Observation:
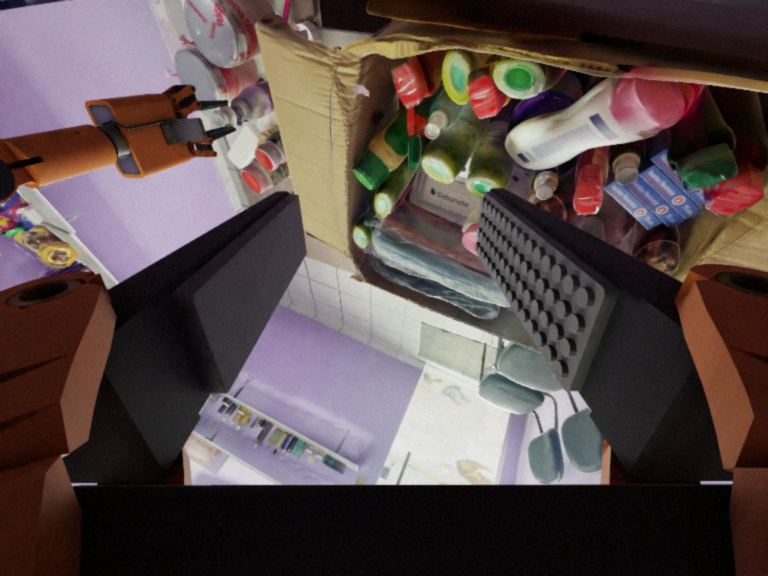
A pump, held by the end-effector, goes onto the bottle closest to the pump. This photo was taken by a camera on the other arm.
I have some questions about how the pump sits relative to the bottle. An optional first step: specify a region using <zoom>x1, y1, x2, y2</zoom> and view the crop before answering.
<zoom>170, 60, 270, 160</zoom>
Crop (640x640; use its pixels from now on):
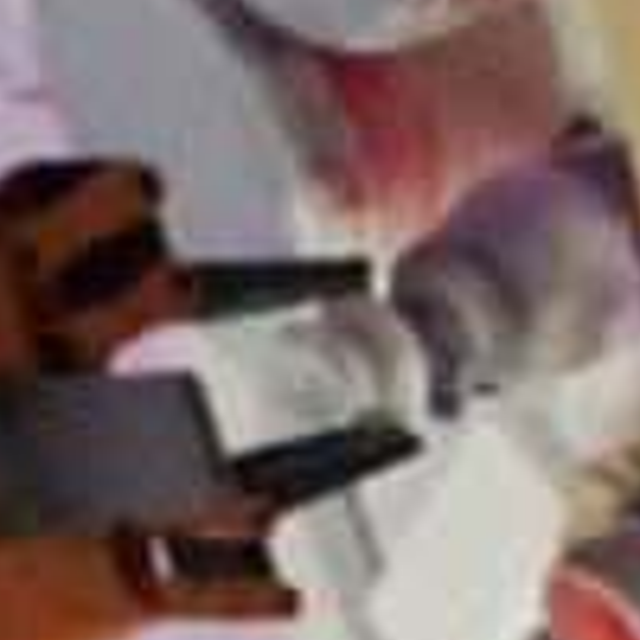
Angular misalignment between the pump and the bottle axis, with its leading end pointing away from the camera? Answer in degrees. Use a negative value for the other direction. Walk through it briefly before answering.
If it were straight, the pump would be seen about 52° from end-on
It's seen about 41° from end-on
Its tail end leans 52 - 41 = 11° nearer to the camera, so its leading end points further from the camera
Answer: 11
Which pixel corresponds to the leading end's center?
(376, 357)
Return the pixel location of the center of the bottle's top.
(422, 340)
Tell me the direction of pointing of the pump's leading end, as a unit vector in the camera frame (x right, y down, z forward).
[0.28, -0.61, 0.74]
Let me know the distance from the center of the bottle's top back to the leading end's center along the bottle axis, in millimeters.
11.3 mm
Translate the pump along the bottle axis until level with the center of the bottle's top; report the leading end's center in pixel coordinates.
(407, 342)
